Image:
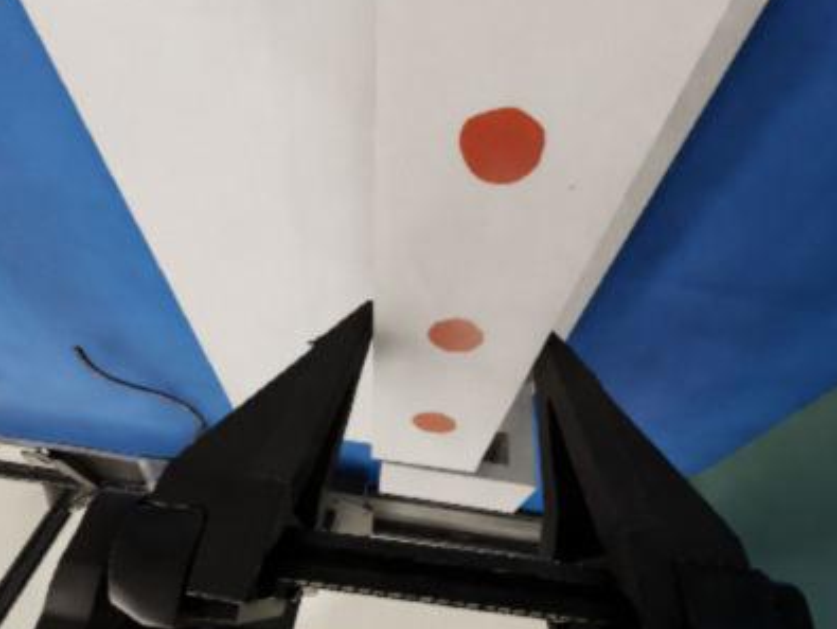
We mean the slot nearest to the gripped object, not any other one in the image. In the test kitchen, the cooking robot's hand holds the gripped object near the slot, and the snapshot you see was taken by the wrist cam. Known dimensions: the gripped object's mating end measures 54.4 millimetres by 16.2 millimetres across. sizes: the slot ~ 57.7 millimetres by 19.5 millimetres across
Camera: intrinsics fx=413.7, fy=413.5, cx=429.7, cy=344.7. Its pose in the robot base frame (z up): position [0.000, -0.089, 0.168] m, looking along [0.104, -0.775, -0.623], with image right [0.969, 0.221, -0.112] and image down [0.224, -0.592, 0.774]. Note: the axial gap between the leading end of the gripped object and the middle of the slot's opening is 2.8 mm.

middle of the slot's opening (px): [458, 441]
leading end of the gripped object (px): [424, 451]
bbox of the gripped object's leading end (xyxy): [371, 430, 475, 472]
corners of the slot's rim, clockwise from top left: [410, 417], [508, 433], [509, 465], [405, 448]
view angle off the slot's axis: 27°
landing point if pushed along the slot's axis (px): [424, 453]
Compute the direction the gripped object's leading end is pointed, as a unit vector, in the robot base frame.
[0.11, -0.99, -0.01]
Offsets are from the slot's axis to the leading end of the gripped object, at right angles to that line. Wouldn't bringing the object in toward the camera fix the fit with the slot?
No
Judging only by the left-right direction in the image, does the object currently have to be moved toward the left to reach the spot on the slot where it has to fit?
No
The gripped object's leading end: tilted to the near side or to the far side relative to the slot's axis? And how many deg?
far side, 1°
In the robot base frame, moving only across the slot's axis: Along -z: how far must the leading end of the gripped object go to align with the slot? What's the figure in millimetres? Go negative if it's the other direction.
10
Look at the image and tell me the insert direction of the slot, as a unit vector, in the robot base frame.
[0.09, -1.00, 0.00]
